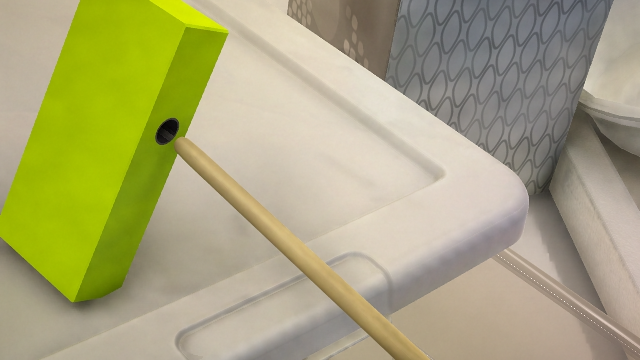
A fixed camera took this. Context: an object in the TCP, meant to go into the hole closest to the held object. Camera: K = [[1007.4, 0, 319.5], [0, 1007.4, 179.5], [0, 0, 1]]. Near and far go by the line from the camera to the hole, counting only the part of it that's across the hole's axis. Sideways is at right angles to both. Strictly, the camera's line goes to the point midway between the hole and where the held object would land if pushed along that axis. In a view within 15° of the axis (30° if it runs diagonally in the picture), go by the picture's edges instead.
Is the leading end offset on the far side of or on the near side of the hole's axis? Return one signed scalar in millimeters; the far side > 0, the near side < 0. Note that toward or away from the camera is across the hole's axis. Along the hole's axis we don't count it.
2.3

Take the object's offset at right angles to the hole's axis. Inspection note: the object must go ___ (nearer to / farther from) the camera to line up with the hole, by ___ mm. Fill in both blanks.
Nearer to, 2.3 mm
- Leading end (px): (179, 142)
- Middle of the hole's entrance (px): (167, 131)
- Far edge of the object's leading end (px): (183, 145)
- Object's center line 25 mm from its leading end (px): (248, 207)
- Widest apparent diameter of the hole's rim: 27 px
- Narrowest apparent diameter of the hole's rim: 16 px
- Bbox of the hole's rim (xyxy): [156, 119, 177, 143]
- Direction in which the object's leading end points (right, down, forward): [-0.68, -0.59, 0.44]
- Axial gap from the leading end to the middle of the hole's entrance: 2.8 mm
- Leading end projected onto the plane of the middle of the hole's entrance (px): (171, 136)
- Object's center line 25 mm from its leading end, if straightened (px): (254, 197)
